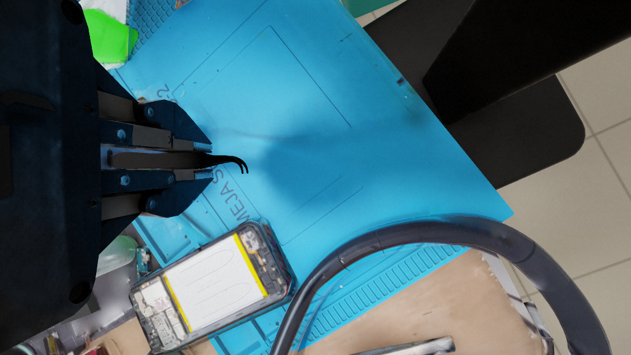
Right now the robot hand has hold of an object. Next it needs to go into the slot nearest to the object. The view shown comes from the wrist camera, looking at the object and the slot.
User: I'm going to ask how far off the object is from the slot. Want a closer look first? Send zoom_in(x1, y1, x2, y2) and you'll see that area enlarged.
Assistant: zoom_in(70, 110, 170, 210)
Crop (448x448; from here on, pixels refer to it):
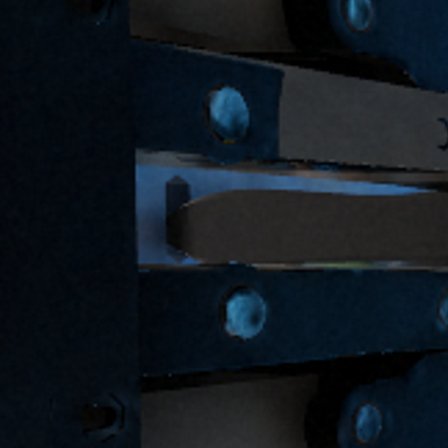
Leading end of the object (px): [173, 230]
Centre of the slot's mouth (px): [178, 219]
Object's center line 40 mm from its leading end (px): [385, 229]
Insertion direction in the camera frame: [-0.98, -0.01, 0.19]
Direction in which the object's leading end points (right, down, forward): [-0.97, -0.01, 0.26]
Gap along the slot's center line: 1.1 mm
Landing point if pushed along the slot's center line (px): [168, 230]

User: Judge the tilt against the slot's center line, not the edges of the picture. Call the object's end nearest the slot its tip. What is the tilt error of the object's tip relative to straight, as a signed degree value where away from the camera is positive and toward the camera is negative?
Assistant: +4°

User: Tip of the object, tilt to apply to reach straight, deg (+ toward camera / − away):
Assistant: 4°

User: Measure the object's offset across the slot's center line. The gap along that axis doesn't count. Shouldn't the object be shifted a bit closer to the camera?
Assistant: No

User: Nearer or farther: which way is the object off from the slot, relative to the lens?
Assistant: Nearer
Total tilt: 4°
